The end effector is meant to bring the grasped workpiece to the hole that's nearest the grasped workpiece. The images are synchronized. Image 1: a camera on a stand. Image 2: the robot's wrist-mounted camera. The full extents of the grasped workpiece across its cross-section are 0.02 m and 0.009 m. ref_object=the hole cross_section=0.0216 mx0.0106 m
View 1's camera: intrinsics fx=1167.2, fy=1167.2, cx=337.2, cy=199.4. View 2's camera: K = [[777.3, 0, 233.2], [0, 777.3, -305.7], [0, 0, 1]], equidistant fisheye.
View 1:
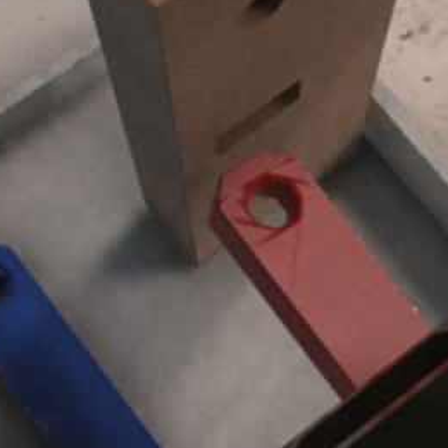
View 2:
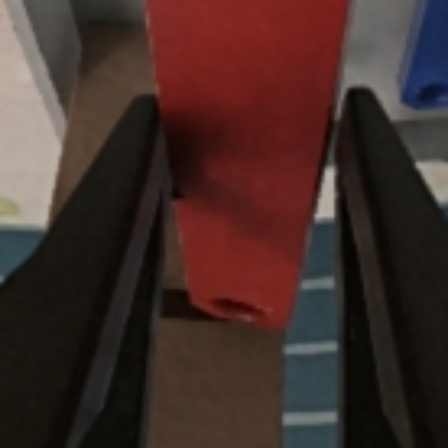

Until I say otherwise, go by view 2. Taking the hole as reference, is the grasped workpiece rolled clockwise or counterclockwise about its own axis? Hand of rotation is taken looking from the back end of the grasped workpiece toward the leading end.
clockwise

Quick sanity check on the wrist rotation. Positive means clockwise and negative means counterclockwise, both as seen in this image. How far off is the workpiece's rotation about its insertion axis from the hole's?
15°

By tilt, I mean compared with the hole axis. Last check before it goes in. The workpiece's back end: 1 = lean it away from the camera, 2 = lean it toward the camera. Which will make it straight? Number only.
2

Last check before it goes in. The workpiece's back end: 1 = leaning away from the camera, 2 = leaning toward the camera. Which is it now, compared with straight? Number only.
1

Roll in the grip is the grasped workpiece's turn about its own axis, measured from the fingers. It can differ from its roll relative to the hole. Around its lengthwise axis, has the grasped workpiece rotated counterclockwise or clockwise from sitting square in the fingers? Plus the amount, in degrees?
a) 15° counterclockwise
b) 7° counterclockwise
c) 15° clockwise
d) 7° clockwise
c

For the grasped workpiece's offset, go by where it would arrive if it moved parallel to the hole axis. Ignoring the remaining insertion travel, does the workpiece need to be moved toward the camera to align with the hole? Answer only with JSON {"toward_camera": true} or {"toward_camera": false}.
{"toward_camera": false}

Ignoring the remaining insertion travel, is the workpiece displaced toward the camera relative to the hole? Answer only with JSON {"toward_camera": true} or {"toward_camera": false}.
{"toward_camera": true}
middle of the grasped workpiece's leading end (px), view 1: x=237, y=171
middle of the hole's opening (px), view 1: x=258, y=118
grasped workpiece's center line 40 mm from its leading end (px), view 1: x=362, y=333
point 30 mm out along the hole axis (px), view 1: x=352, y=232
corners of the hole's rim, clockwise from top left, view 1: x=214, y=140, x=301, y=78, x=299, y=98, x=216, y=158
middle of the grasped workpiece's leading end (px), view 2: x=244, y=303
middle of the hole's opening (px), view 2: x=195, y=298
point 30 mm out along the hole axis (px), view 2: x=184, y=258
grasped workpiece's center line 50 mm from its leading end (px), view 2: x=247, y=215
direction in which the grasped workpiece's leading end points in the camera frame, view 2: [0.00, 0.88, 0.47]
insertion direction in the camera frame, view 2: [0.02, 0.87, 0.50]
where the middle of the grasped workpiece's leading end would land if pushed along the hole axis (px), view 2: x=245, y=311
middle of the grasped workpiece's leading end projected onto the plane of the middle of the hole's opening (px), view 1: x=215, y=144
